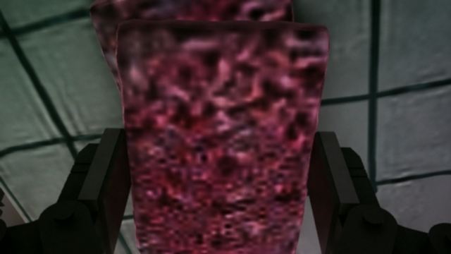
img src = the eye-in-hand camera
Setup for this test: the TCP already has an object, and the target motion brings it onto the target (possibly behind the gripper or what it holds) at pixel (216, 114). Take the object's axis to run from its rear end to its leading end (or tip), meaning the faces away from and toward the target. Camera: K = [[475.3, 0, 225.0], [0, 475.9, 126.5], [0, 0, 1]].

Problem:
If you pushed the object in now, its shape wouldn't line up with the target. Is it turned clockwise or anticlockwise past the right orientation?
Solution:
It's turned clockwise past it.
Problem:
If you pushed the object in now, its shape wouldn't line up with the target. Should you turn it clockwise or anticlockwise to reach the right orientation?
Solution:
Turn it anticlockwise.
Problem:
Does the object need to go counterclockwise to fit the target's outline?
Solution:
Yes
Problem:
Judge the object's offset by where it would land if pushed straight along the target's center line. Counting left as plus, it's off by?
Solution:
-1.1 mm
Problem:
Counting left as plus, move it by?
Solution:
1.1 mm
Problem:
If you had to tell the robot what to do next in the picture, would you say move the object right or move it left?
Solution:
I'd say move it left.
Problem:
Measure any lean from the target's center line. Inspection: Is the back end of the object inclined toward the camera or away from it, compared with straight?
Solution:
The back end is inclined 8° toward the camera.
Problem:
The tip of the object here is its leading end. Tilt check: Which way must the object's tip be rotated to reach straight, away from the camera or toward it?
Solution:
The tip must be rotated 8° toward the camera.
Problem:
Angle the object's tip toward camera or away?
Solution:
toward
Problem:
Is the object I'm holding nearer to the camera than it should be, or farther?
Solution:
It's farther than it should be.
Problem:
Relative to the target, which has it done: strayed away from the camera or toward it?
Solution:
away
